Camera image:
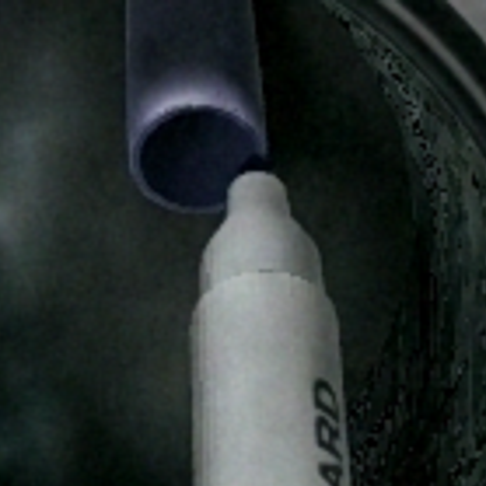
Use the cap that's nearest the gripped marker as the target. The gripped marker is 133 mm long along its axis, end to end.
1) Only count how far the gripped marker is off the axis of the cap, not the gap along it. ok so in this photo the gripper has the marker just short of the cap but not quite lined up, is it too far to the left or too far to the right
too far to the right
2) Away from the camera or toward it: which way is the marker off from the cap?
toward
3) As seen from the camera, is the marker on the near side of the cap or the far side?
near
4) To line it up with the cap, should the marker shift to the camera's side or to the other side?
the other side
